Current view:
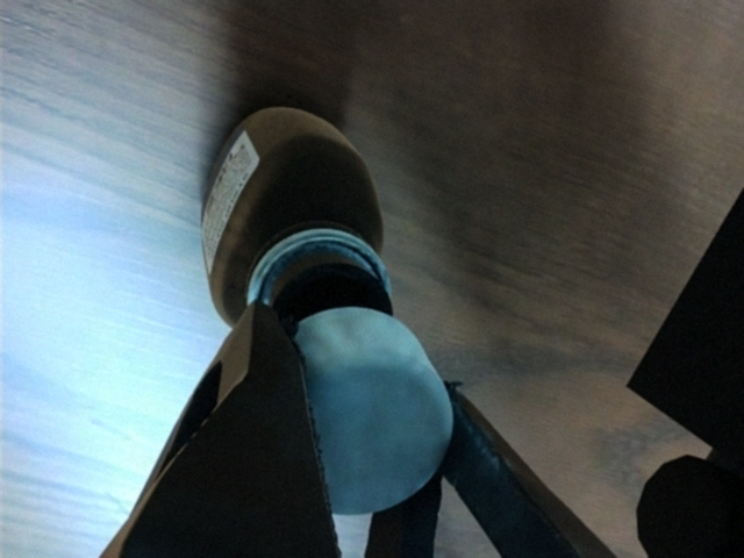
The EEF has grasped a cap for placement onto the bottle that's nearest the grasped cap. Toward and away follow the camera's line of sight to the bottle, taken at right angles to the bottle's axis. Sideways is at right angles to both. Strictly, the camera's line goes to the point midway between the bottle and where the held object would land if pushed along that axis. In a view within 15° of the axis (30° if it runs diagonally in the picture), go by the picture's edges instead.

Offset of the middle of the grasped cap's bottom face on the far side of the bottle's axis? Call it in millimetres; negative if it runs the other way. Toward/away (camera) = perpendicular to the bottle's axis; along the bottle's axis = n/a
0.6
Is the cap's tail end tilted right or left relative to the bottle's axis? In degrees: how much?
0°
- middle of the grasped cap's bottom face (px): x=343, y=389
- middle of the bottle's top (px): x=331, y=324
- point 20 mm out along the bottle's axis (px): x=353, y=370
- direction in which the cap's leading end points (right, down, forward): [-0.23, -0.35, 0.91]
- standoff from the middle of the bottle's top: 23.2 mm
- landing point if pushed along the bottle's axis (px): x=319, y=332
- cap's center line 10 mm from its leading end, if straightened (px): x=355, y=418
